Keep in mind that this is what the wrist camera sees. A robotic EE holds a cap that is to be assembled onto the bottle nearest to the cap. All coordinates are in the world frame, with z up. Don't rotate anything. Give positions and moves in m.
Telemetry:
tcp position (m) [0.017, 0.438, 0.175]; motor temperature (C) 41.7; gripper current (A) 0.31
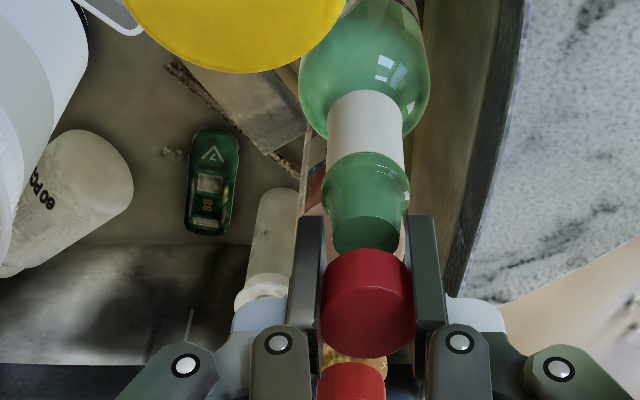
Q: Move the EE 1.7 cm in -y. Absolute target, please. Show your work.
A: Now at [0.017, 0.438, 0.175]
Move by [0.000, -0.017, 0.000]
x: 0.017 + 0.000 = 0.017
y: 0.438 - 0.017 = 0.421
z: 0.175 + 0.000 = 0.175
Answer: [0.017, 0.421, 0.175]
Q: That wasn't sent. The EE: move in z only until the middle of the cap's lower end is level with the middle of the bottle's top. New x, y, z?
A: [0.017, 0.438, 0.163]
